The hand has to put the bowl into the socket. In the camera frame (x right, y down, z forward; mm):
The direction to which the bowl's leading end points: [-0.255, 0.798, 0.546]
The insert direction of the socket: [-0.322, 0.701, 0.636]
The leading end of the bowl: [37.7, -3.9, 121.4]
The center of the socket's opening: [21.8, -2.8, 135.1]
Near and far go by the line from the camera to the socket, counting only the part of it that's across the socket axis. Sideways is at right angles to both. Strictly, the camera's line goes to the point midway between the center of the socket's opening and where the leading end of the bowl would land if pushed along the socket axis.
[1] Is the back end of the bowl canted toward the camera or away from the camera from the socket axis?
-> away

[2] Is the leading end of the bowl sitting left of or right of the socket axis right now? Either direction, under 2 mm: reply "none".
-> right

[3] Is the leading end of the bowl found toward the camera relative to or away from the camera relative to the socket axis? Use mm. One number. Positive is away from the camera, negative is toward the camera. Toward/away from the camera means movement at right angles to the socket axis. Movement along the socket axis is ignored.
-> -2

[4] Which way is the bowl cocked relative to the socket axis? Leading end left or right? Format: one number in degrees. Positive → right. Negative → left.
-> 7
